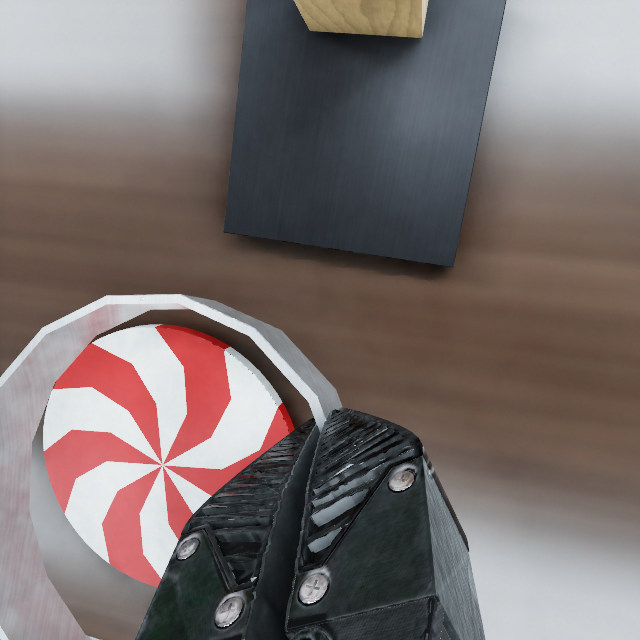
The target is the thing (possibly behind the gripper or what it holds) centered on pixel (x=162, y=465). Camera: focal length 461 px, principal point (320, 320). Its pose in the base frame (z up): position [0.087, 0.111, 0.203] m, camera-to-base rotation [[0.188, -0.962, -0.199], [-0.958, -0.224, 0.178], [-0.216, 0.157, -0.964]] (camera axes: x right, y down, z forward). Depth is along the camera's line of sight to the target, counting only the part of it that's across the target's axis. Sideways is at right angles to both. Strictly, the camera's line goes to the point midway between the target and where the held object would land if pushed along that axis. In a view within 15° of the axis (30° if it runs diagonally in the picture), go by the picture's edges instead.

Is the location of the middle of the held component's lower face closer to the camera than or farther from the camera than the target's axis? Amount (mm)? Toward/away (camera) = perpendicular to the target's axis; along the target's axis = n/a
Closer, 31 mm
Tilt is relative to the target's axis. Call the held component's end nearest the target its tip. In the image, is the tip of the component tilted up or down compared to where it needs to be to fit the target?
down
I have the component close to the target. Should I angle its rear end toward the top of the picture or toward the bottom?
Bottom
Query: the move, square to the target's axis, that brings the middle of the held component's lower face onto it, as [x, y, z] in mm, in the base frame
[-17.9, 27.6, 0.0]
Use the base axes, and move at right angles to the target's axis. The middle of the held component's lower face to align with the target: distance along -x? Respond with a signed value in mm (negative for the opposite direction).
18
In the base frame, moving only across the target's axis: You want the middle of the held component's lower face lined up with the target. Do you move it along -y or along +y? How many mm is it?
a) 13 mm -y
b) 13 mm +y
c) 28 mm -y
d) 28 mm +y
d
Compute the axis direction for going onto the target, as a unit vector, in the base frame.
[0.00, 0.00, -1.00]
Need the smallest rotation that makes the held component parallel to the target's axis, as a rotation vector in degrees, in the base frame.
[5, -11, 0]
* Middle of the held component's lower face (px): (177, 491)
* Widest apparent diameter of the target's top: 281 px
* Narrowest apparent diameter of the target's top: 236 px
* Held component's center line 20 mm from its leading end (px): (142, 510)
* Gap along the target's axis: 40 mm
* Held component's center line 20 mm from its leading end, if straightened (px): (145, 523)
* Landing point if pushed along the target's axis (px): (222, 446)
